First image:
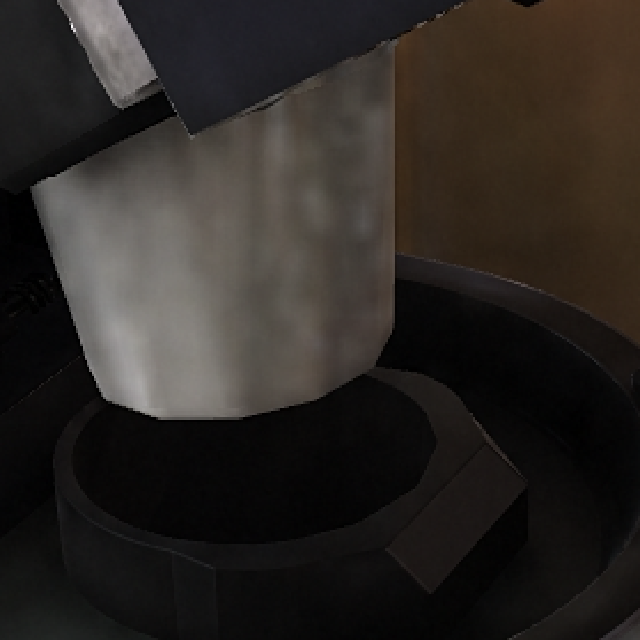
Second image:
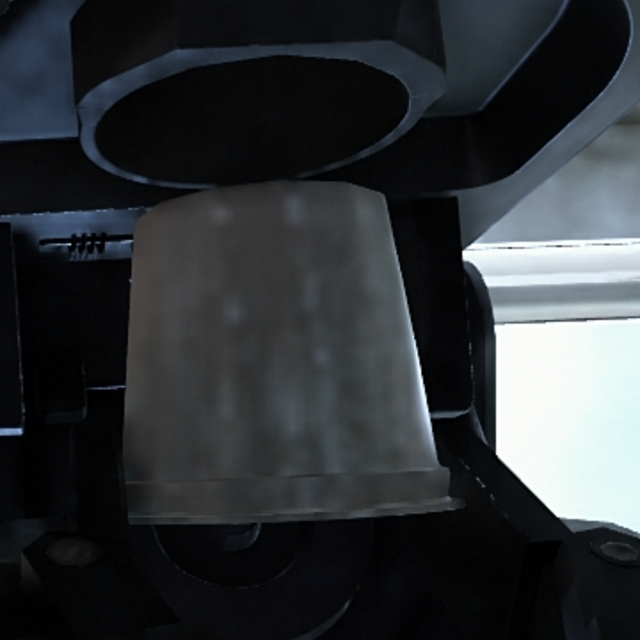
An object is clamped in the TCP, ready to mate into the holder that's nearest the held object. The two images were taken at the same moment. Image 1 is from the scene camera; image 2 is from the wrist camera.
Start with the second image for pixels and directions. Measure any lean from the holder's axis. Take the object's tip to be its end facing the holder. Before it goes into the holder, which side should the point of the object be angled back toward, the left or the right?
It should be angled back toward the left.
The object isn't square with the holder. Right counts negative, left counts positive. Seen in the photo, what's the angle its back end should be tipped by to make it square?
-2°
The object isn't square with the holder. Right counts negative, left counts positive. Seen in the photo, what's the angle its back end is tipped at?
2°
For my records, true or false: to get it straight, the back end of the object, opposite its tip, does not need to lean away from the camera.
True
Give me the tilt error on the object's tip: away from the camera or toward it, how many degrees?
Toward the camera, 6°
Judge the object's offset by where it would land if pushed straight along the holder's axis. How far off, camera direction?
0.9 mm too far from the camera.
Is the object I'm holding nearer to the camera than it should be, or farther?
It's farther than it should be.
